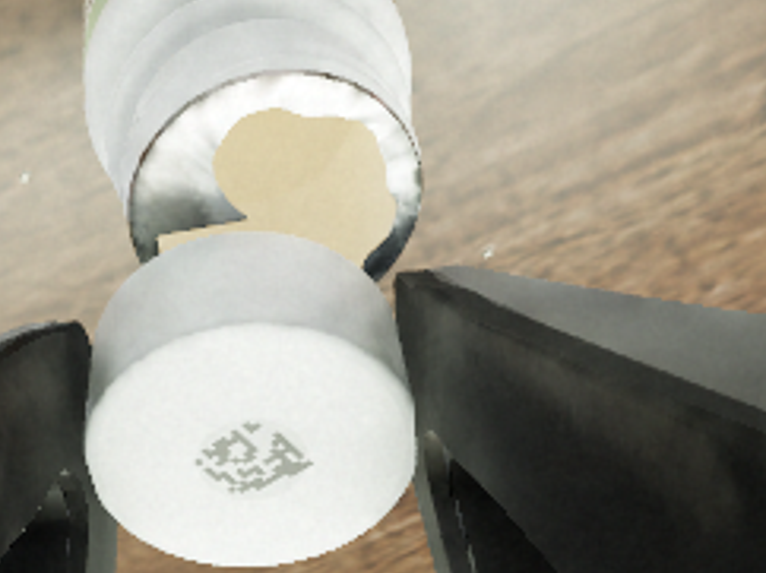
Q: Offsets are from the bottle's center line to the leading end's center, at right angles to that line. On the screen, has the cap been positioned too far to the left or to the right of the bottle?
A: It has been positioned too far to the left.
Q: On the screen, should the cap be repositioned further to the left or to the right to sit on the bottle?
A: It should be repositioned further to the right.
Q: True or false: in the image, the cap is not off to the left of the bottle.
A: False
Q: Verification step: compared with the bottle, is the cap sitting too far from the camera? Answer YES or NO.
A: YES
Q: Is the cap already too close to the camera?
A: No
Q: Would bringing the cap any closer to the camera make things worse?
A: No
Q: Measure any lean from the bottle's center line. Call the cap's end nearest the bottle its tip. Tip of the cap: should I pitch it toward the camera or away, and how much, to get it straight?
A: Toward, 5°
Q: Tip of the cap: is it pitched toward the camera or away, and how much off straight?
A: Away, 5°
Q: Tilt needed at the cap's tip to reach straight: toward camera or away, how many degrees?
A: Toward, 5°
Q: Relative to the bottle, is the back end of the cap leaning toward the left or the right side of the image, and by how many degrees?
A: Toward the left side, 3 degrees
